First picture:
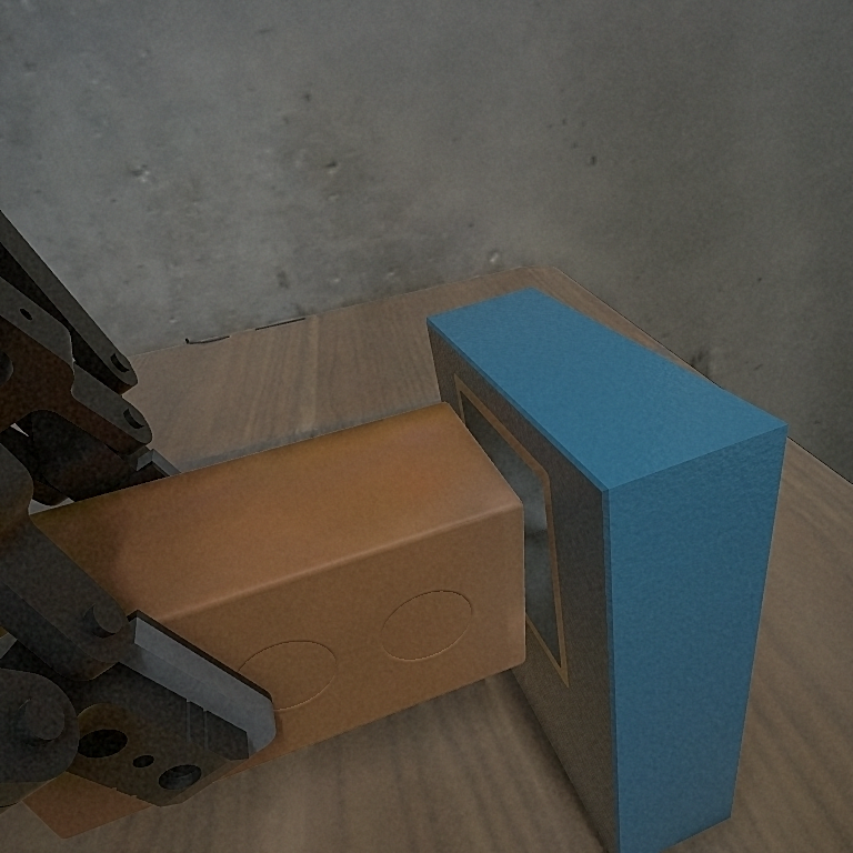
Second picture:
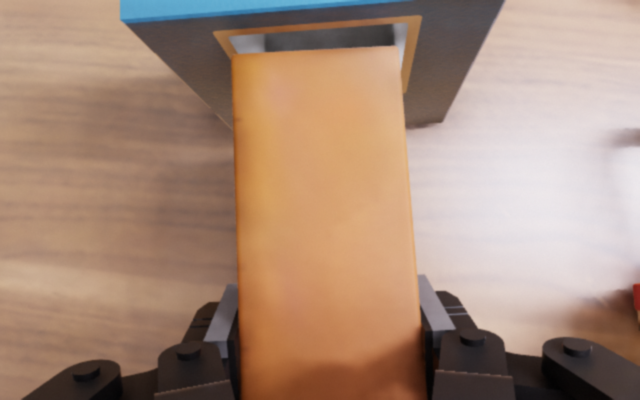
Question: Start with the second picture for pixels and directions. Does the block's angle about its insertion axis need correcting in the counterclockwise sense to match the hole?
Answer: Yes.

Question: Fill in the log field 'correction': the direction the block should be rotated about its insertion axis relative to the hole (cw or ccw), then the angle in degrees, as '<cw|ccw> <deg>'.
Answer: ccw 5

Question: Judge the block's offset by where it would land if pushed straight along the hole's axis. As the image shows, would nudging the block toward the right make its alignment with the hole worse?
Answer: No

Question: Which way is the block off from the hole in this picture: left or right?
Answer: left

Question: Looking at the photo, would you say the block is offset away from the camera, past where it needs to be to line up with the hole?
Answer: Yes

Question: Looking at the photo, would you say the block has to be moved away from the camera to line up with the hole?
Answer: No

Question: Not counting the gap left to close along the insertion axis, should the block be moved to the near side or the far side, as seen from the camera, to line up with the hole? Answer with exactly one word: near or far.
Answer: near

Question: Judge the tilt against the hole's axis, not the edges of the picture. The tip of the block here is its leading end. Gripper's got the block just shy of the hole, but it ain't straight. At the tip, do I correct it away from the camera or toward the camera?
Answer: Toward
